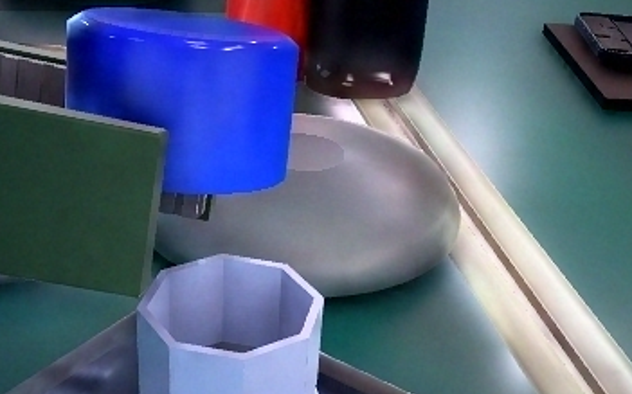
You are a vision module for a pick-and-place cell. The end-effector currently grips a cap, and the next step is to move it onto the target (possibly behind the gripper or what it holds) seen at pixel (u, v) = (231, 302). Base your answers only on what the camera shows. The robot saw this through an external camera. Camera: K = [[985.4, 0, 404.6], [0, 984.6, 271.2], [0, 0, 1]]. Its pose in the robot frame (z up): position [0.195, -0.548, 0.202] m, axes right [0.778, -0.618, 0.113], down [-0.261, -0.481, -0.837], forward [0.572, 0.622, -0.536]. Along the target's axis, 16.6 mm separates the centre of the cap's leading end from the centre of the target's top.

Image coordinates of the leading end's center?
(178, 162)
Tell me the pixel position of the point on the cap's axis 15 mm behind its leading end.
(184, 67)
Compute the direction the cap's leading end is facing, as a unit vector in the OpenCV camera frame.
[-0.14, 0.93, 0.33]
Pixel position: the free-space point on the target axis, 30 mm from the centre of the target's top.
(235, 127)
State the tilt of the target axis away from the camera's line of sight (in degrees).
55.1
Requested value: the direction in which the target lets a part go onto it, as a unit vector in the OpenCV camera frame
[-0.11, 0.84, 0.54]
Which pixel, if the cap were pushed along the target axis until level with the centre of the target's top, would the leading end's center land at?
(179, 251)
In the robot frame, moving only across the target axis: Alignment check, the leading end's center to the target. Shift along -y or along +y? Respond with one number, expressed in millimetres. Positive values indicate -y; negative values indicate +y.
+17
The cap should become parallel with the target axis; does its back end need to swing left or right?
left
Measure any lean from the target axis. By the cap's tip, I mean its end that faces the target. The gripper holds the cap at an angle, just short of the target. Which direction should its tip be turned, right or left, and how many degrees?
Right, 3.9 degrees
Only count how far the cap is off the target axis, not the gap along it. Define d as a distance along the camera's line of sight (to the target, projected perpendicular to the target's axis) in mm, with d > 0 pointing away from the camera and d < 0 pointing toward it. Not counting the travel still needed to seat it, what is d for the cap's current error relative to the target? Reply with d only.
15
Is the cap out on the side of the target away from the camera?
Yes
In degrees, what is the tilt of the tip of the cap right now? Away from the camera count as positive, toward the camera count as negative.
-12.7°
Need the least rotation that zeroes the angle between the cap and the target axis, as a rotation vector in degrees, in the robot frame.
[9, -10, 0]
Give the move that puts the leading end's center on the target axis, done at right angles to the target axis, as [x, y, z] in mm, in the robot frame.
[0.2, -17.0, 0.0]
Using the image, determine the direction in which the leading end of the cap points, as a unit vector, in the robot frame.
[-0.17, -0.16, -0.97]
